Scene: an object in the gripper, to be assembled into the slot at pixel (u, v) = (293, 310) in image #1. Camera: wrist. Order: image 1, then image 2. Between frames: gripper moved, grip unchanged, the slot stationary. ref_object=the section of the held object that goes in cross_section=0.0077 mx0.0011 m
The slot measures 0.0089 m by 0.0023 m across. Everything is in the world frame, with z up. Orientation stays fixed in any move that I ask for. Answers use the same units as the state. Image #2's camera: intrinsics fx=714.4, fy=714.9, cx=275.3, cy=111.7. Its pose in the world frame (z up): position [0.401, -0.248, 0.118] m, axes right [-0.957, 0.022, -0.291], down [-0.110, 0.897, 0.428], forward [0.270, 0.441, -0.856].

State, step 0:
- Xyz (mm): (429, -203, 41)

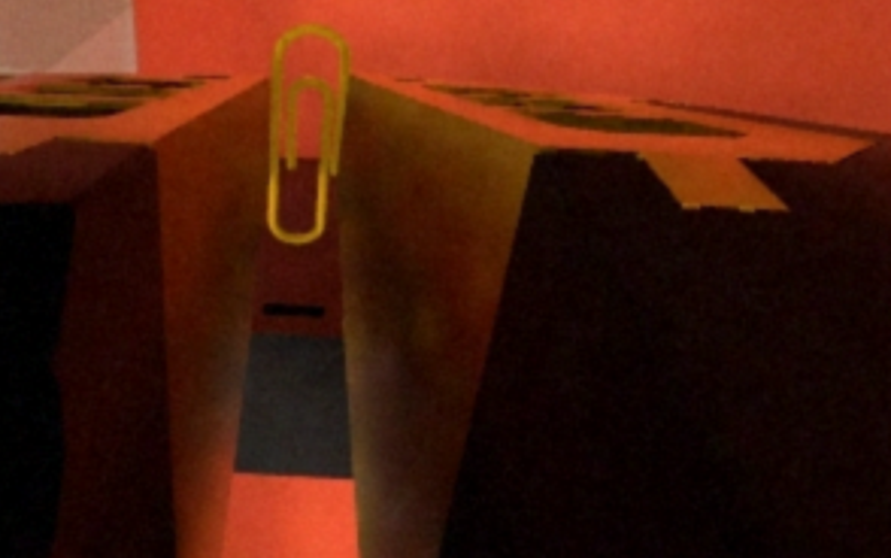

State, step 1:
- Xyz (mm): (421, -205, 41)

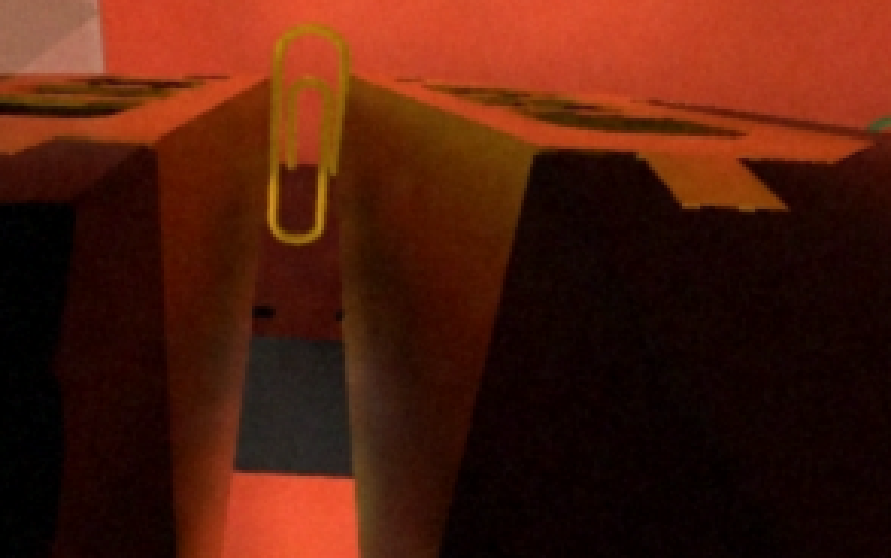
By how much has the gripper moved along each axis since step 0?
(-8, -2, 0)
